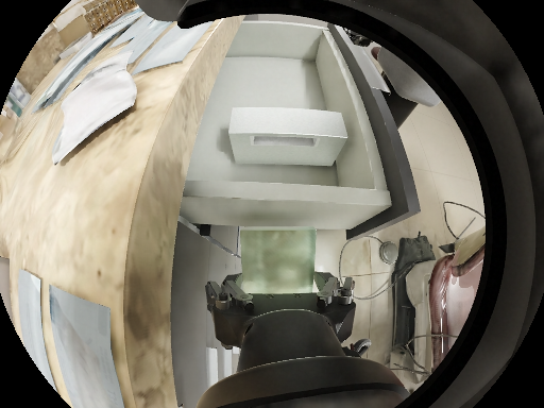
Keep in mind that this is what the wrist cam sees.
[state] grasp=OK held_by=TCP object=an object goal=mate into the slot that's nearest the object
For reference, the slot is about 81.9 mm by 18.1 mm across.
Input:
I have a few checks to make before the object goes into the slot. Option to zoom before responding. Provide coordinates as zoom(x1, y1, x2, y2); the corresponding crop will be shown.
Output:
zoom(110, 60, 380, 330)
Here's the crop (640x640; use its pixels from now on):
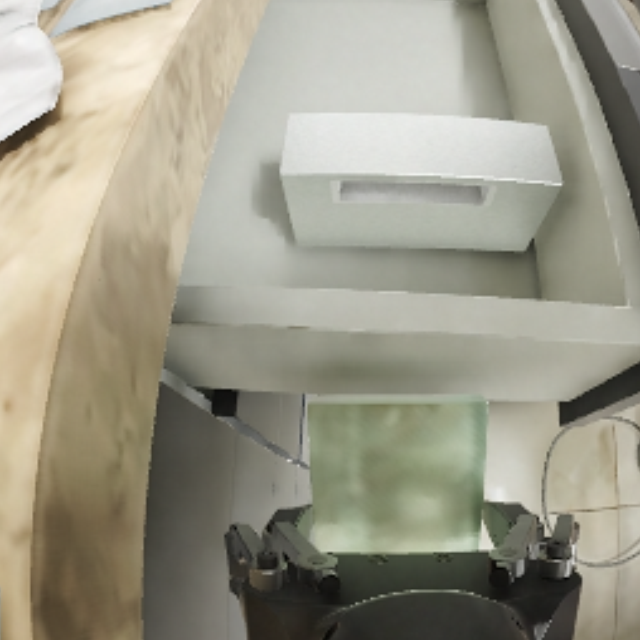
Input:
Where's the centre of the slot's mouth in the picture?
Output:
(414, 192)
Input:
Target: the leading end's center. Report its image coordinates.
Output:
(397, 398)
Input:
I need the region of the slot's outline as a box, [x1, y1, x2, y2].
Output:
[338, 181, 490, 205]
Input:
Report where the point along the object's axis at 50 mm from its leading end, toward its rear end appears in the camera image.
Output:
(397, 499)
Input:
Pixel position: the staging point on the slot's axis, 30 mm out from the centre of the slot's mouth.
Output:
(416, 238)
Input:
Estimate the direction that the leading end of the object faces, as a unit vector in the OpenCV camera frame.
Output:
[-0.01, -0.99, -0.11]
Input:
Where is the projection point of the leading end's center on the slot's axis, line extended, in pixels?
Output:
(422, 398)
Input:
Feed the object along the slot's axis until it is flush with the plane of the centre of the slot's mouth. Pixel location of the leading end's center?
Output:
(394, 193)
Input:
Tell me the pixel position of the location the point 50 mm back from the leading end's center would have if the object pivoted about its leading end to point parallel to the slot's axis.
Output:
(399, 510)
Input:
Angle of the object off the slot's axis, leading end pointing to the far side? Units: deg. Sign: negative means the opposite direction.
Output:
-26
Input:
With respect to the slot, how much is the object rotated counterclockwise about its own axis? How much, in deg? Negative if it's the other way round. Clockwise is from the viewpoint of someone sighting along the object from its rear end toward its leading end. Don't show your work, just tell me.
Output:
3
